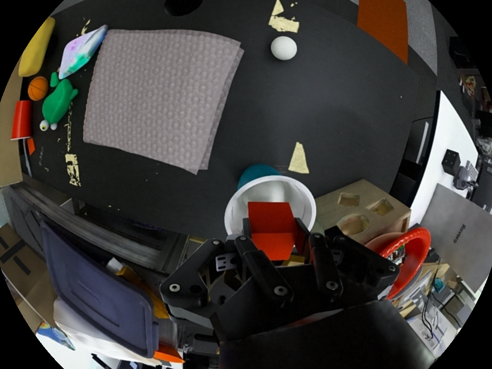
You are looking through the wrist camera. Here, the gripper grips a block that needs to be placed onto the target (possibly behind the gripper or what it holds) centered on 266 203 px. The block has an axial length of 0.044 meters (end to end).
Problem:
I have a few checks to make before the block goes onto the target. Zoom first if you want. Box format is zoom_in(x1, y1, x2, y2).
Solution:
zoom_in(220, 180, 320, 280)
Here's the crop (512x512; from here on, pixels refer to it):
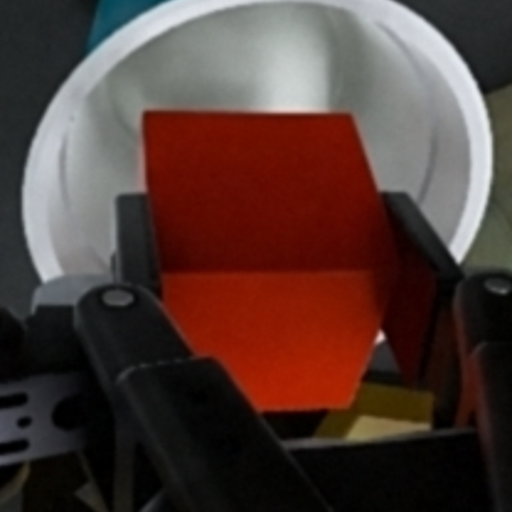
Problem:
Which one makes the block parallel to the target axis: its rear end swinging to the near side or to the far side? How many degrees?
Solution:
near side, 11.3 degrees
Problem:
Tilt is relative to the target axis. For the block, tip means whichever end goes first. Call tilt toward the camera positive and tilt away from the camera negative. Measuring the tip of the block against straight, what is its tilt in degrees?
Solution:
+11.3°
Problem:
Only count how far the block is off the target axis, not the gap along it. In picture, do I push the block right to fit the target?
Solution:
Yes
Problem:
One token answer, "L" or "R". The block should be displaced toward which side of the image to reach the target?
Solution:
R
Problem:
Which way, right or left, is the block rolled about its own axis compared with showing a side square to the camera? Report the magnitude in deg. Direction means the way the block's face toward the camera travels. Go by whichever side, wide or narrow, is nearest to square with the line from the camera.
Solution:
right, 14.0 degrees
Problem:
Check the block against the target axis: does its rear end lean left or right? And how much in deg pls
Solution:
left, 4.7 degrees
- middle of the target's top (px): (240, 118)
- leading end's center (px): (236, 188)
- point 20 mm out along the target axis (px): (253, 157)
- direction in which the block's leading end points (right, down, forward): [-0.03, -0.55, 0.84]
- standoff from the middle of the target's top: 31 mm
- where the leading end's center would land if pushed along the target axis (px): (217, 122)
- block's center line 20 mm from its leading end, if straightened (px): (251, 240)
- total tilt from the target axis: 12.2 degrees
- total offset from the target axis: 6 mm
